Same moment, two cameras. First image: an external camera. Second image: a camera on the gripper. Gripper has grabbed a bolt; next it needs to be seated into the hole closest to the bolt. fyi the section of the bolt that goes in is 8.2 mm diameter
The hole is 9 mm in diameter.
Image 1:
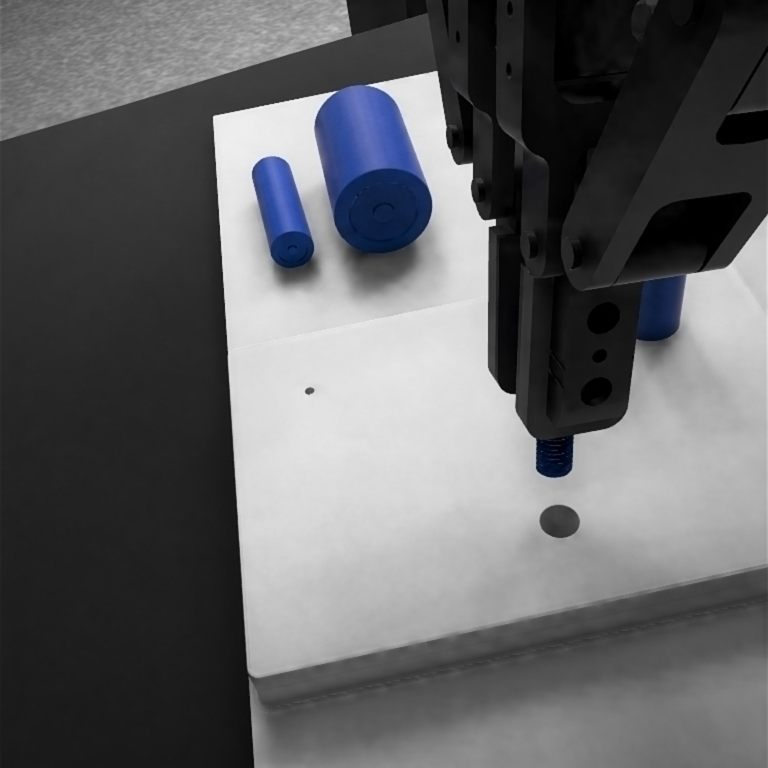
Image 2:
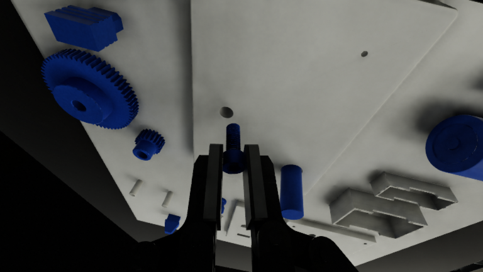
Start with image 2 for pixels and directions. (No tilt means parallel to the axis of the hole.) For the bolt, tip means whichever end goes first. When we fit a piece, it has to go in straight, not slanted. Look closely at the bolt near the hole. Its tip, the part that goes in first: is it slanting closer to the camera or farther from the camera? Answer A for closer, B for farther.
A
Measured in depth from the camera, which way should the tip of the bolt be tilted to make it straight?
Away from the camera
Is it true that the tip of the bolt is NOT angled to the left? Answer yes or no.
no
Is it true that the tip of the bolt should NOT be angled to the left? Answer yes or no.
yes
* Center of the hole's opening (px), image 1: (559,520)
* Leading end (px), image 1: (554,468)
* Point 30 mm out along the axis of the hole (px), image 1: (561,437)
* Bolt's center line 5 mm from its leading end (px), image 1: (554,450)
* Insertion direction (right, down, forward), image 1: [0.13, 0.69, 0.71]
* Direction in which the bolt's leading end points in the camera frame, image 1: [0.08, 0.84, 0.54]
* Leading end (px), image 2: (233,127)
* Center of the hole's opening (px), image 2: (226,112)
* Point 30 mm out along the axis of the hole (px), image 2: (213,147)
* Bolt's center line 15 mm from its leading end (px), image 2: (233,147)
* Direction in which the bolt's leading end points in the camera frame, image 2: [-0.04, -0.78, 0.62]
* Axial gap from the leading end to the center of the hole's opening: 11.1 mm
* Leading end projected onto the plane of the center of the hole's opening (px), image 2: (236,115)
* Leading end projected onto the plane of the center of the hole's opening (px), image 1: (553,496)
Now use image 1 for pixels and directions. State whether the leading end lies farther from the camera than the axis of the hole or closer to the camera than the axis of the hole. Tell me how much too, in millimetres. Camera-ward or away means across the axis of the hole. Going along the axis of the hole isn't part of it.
6.8 mm farther
